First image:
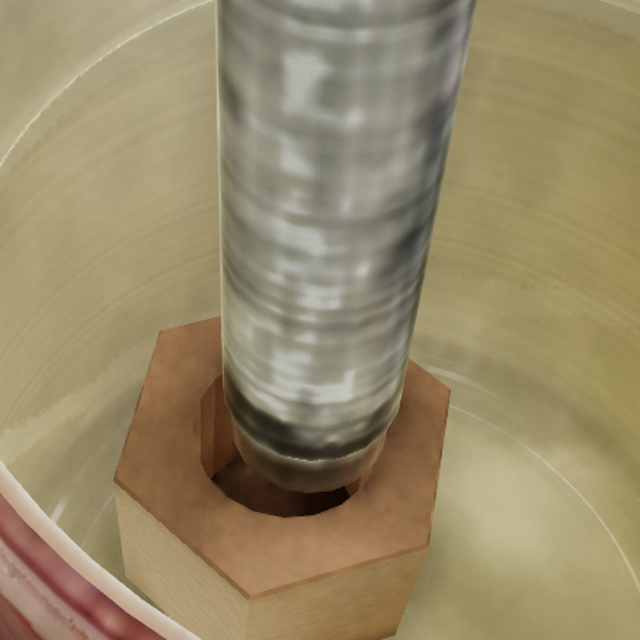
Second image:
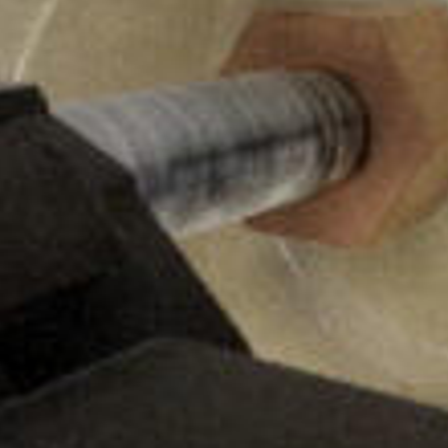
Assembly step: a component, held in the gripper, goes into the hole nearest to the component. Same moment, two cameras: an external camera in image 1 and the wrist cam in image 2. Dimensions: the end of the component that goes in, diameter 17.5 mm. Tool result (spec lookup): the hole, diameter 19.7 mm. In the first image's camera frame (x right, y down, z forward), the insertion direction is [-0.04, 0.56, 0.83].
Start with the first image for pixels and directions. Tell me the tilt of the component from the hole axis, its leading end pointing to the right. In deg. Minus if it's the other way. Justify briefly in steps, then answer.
Leading end at (307, 433)
50 mm back along its center line: (339, 65)
If it were straight, that would be at (360, 90)
The difference has a component of 23.7 px to the left
At about 14.14 px/mm, that's 23.7 / 14.14 = 1.7 mm
Its tail end leans asin(1.7 / 50) = 2° that way, so its leading end points to the right
Answer: +2
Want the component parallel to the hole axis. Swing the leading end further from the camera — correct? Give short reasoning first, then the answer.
Leading end at (307, 433)
50 mm back along its center line: (339, 65)
If it were straight, that would be at (360, 90)
The difference has a component of 23.1 px further from the camera
At about 10.03 px/mm, that's 23.1 / 10.03 = 2.3 mm
Its tail end leans asin(2.3 / 50) = 3° that way, so its leading end points nearer to the camera
Answer: yes
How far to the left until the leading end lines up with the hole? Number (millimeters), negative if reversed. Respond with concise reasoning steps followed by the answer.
Leading end at (307, 433), hole at (287, 431)
Gap along the axis ≈ 0.9 mm
Pushed straight in, it lands at (307, 437)
Its miss has a component of 20.6 px to the right
Scale that way ≈ 9.51 px/mm
Offset = 20.6 / 9.51 = 2.2 mm
Answer: +2.2
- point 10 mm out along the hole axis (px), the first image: (293, 381)
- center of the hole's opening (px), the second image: (306, 129)
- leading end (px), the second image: (317, 126)
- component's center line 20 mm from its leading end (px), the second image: (239, 144)
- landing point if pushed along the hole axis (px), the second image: (320, 125)
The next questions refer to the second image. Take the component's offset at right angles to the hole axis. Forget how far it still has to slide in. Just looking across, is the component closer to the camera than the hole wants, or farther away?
closer
